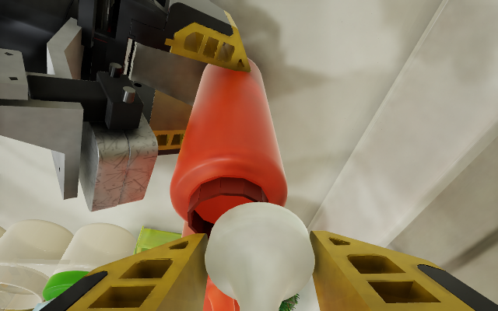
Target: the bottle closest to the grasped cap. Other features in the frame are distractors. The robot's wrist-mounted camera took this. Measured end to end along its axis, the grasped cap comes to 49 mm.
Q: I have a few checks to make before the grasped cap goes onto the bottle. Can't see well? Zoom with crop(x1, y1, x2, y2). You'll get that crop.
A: crop(150, 101, 360, 311)
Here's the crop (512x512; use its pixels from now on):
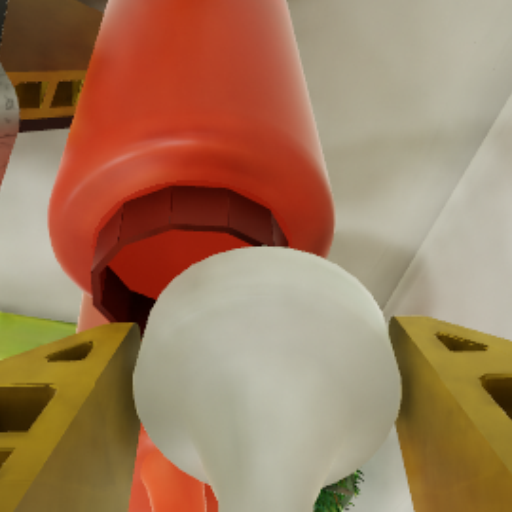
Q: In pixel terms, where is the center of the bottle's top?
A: (192, 294)
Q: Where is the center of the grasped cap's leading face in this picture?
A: (265, 346)
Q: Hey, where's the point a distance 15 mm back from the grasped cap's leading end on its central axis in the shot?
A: (265, 418)
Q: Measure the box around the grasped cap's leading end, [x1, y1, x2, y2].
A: [146, 241, 387, 436]
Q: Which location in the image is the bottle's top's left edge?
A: (90, 298)
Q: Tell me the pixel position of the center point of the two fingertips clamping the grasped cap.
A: (264, 346)
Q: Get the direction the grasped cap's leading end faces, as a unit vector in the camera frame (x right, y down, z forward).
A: [0.04, -0.36, 0.93]
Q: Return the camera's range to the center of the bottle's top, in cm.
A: 10.5 cm
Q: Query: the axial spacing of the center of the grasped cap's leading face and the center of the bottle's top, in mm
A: 7.1 mm
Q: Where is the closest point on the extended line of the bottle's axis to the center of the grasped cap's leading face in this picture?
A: (191, 331)
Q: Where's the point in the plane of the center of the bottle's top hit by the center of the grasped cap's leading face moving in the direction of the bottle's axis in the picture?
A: (262, 309)
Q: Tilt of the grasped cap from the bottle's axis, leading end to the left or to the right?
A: Right
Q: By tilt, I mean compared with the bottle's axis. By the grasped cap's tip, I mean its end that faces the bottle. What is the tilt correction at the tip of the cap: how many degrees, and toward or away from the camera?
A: 18° toward the camera
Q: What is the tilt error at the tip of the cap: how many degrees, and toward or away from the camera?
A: 18° away from the camera
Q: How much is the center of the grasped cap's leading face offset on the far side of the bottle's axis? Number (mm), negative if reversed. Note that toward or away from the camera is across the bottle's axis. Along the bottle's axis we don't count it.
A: 5.4
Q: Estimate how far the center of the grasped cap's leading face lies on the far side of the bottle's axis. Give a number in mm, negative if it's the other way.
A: 5.4
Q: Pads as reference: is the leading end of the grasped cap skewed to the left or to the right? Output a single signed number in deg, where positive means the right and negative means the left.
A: 2
